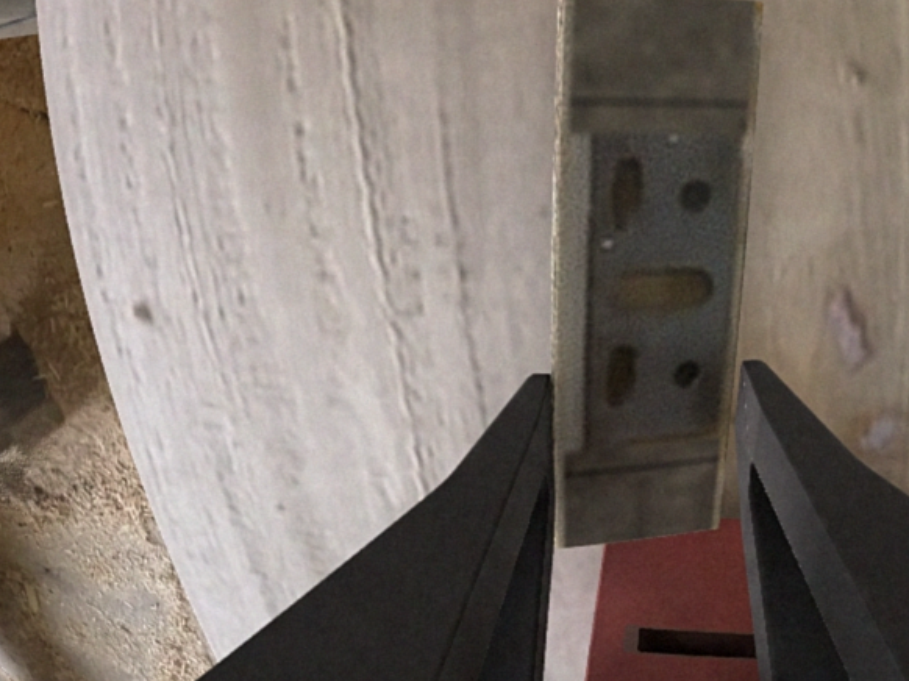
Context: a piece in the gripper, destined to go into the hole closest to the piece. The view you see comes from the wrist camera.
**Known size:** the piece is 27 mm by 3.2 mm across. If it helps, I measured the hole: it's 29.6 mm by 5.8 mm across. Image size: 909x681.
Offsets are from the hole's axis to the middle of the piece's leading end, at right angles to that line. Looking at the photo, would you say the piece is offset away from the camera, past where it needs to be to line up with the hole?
Yes

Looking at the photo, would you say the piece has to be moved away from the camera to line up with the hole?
No

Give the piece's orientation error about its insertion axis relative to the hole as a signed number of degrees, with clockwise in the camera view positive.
-18°

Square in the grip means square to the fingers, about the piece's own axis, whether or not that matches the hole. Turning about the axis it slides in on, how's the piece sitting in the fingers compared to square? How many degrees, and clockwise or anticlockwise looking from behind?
15 degrees anticlockwise

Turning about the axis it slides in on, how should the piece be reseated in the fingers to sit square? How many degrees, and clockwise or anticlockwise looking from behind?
15 degrees clockwise

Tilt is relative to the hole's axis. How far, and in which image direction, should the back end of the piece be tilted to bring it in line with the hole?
2° to the right

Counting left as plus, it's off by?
17.0 mm

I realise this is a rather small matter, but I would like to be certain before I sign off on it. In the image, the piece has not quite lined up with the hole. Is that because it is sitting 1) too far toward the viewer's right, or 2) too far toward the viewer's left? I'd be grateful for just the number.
2
